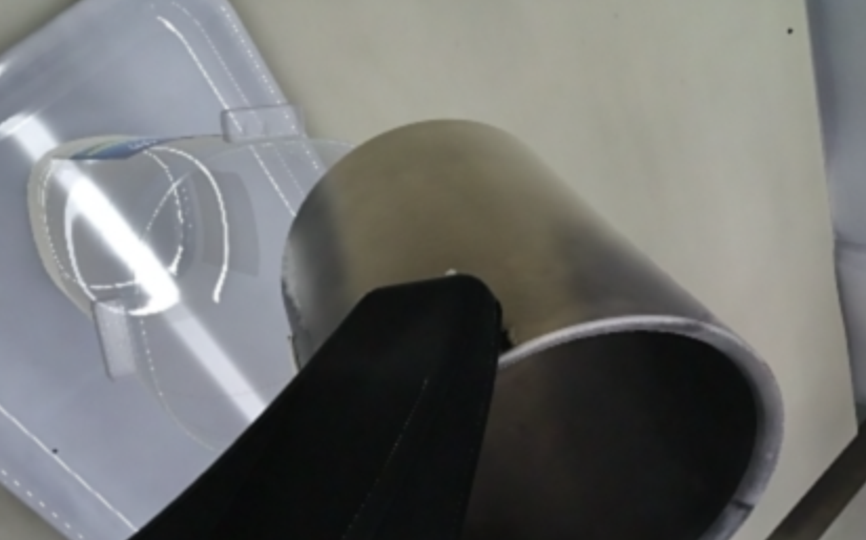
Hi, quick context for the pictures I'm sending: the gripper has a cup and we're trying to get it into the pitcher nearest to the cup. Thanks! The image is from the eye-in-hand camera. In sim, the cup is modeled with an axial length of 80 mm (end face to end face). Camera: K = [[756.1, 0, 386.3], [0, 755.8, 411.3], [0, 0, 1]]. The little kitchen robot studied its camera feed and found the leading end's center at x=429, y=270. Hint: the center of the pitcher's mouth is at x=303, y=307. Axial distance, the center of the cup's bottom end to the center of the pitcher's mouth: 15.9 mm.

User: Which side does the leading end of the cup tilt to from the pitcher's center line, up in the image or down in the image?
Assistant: Up
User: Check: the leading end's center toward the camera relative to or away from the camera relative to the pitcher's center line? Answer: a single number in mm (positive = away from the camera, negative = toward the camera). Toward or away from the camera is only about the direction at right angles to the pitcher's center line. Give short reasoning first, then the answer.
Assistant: Leading end at x=429, y=270, pitcher at x=303, y=307
Gap along the axis ≈ 15.9 mm
Pushed straight in, it lands at x=392, y=258
Its miss has a component of 67.5 px away from the camera
Scale that way ≈ 3.48 px/mm
Offset = 67.5 / 3.48 = 19.4 mm
Answer: +19.4
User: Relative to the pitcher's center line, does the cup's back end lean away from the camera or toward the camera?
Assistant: Toward
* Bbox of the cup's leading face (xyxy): [281, 118, 568, 390]
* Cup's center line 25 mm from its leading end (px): x=462, y=326
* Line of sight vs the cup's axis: 33°
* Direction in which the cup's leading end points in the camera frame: [-0.23, -0.61, 0.76]
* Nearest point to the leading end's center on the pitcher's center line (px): x=336, y=322
